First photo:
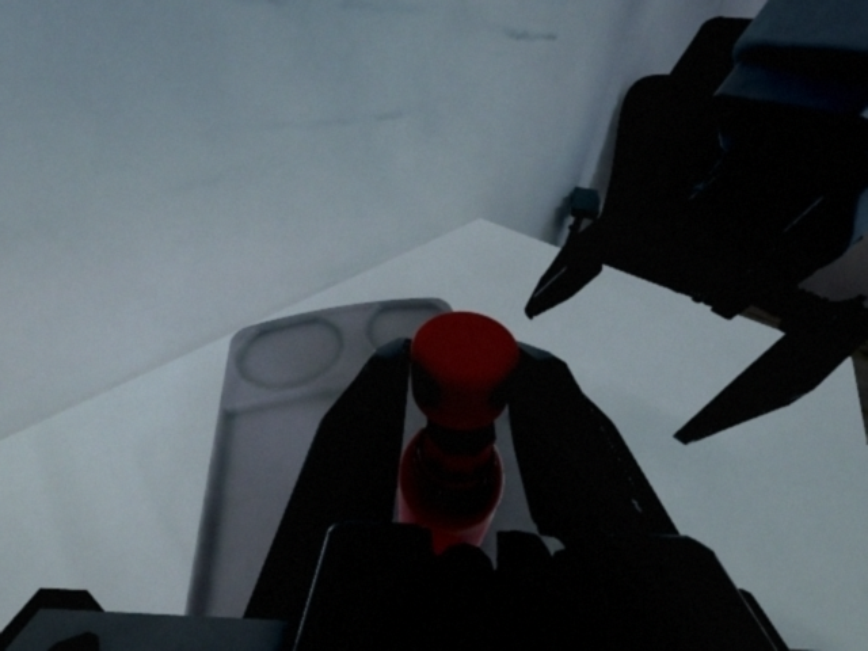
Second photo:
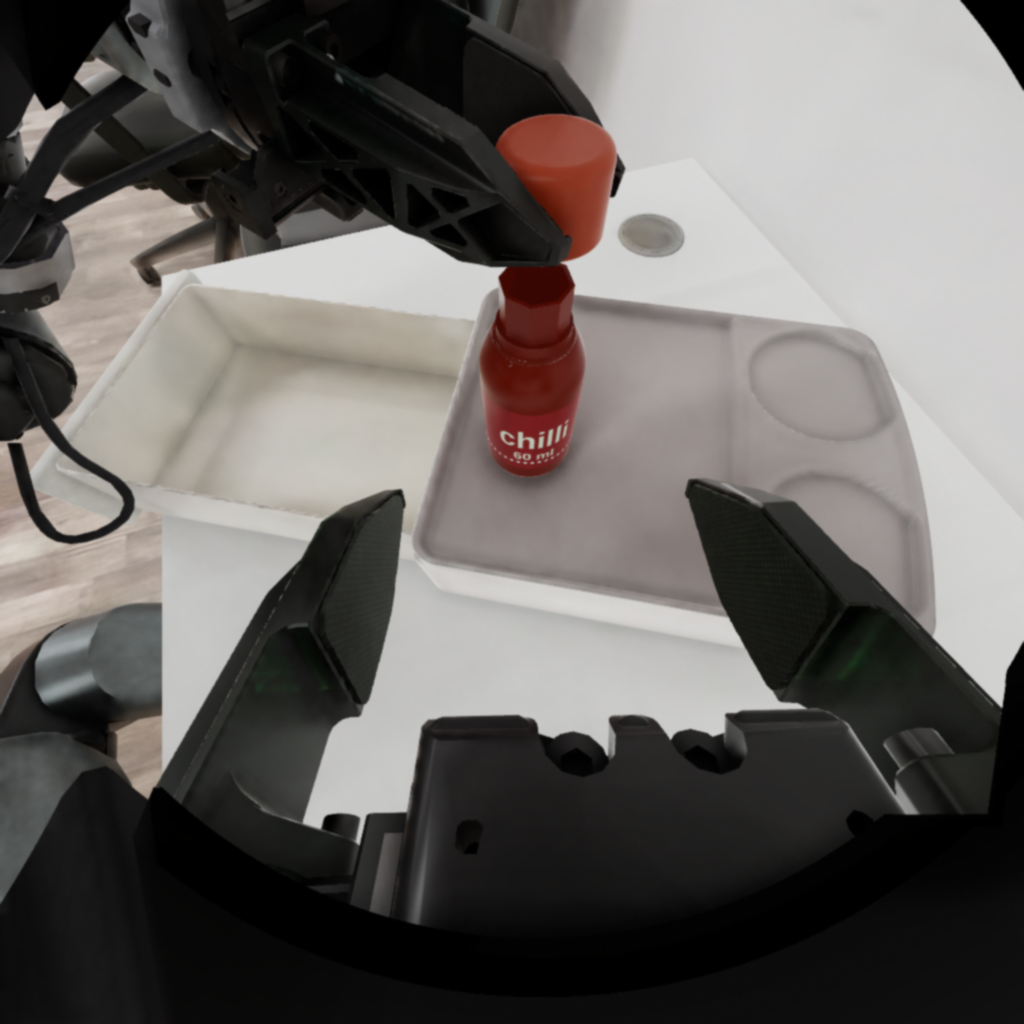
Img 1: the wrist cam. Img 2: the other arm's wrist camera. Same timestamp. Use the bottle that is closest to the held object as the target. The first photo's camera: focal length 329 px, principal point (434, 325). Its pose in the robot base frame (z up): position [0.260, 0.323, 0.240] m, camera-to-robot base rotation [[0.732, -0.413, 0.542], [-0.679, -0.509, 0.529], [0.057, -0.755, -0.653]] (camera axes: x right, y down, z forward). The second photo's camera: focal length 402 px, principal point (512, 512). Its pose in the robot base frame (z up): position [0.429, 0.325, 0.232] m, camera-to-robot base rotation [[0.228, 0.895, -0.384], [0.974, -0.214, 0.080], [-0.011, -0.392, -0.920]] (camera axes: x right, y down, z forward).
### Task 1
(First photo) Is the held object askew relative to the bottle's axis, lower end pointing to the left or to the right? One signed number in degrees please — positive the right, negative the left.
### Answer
1
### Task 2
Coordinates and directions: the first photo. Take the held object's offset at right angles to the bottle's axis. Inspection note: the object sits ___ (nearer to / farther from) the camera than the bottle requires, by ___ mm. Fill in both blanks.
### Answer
Farther from, 1.9 mm
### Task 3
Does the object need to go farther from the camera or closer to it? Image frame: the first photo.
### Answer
Closer to the camera, by 1.9 mm.
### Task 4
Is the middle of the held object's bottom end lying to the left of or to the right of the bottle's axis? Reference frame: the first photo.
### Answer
Left
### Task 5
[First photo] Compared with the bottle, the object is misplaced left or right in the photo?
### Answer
Left
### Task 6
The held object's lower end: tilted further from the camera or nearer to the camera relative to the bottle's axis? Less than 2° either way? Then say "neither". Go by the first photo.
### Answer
neither
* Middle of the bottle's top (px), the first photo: (460, 422)
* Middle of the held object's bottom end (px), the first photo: (459, 387)
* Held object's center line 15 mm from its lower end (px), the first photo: (464, 354)
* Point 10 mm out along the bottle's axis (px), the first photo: (464, 405)
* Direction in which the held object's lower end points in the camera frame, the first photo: [-0.04, 0.75, 0.66]
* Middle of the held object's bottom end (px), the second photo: (550, 229)
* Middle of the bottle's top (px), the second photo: (536, 281)
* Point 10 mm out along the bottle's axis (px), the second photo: (538, 250)
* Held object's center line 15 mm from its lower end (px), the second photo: (554, 166)
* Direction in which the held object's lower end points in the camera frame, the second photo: [0.01, 0.42, 0.91]
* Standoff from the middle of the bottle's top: 16.0 mm
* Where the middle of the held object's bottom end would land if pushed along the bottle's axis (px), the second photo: (546, 280)
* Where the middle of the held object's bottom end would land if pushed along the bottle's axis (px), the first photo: (454, 416)
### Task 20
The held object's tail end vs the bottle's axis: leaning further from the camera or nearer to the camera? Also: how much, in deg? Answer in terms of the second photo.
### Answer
1° further
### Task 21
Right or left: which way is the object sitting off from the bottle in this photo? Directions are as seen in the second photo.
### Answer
right
